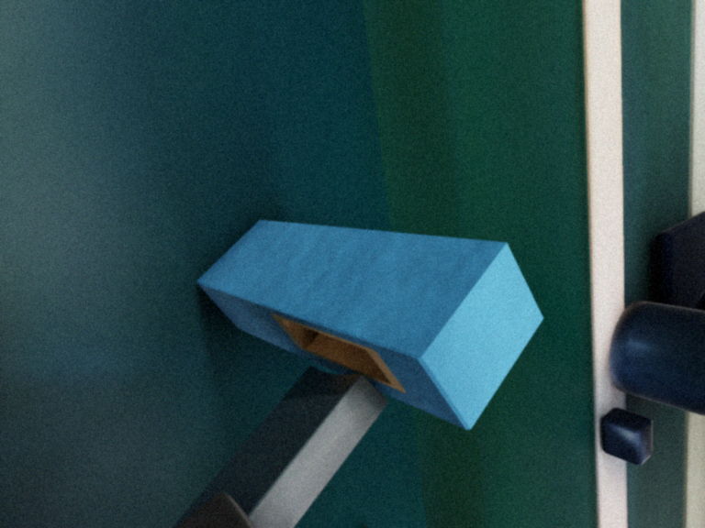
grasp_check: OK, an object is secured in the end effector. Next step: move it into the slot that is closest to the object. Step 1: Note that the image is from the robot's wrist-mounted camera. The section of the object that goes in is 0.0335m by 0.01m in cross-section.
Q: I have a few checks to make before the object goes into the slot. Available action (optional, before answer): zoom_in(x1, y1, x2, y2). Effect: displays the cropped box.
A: zoom_in(240, 238, 530, 528)
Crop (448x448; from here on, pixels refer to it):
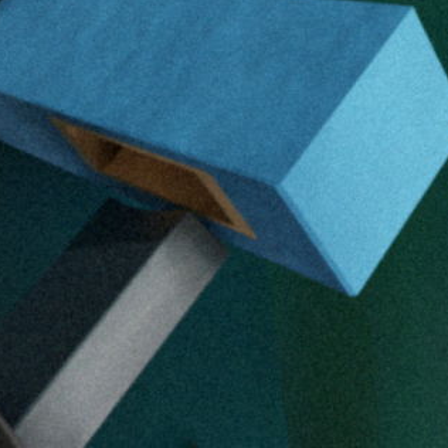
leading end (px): (165, 220)
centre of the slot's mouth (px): (141, 171)
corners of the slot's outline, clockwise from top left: (61, 124), (195, 172), (236, 227), (100, 170)
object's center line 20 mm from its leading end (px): (86, 318)
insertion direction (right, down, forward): [0.61, -0.69, 0.39]
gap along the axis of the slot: 1.1 mm
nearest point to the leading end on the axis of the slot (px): (137, 176)
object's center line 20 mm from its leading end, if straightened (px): (87, 318)
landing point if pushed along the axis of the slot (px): (169, 215)

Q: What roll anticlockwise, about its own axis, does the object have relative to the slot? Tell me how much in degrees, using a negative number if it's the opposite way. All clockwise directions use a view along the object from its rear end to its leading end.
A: +18

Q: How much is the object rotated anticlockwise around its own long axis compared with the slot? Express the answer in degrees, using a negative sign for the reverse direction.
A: +18

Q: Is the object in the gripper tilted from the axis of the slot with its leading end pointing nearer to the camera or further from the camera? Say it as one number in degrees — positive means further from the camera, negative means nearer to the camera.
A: -1

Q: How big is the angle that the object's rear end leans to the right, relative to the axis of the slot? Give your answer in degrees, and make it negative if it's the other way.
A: 0

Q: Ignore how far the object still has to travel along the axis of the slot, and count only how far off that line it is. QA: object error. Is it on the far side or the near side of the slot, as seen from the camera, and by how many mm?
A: Far side, 10.5 mm

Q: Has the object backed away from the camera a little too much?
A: Yes
